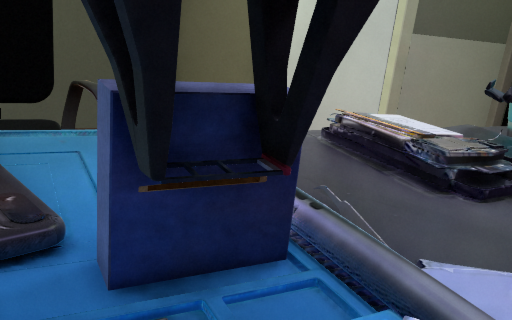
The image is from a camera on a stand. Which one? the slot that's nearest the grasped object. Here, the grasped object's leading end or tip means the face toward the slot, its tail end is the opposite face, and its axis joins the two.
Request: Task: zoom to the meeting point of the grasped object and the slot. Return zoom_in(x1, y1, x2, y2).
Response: zoom_in(70, 20, 310, 260)
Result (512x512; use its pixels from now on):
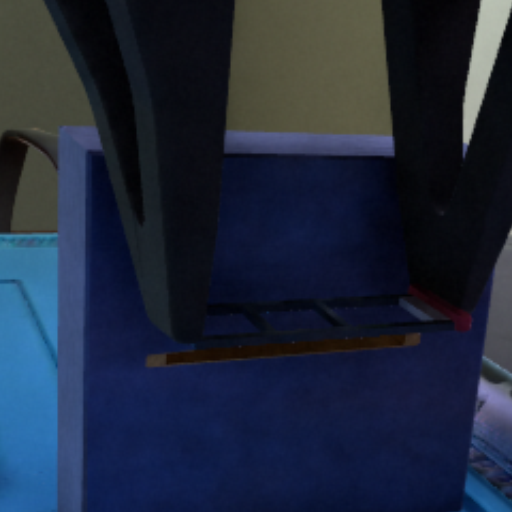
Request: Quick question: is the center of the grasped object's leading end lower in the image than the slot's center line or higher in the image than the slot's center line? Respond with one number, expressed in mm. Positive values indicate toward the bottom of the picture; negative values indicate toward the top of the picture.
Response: -12.2
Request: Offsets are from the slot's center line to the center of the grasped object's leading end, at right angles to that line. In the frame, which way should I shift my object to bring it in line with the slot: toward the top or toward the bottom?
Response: bottom
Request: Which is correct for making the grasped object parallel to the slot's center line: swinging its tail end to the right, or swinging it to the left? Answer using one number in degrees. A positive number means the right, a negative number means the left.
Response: 0
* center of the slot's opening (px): [293, 344]
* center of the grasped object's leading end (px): [299, 296]
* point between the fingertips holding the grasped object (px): [319, 322]
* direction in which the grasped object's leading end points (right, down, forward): [-0.46, -0.31, 0.83]
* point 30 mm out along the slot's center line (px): [374, 418]
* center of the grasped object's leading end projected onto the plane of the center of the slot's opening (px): [274, 275]
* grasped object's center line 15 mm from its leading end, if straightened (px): [341, 329]
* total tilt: 0 degrees
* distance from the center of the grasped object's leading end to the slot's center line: 12.5 mm
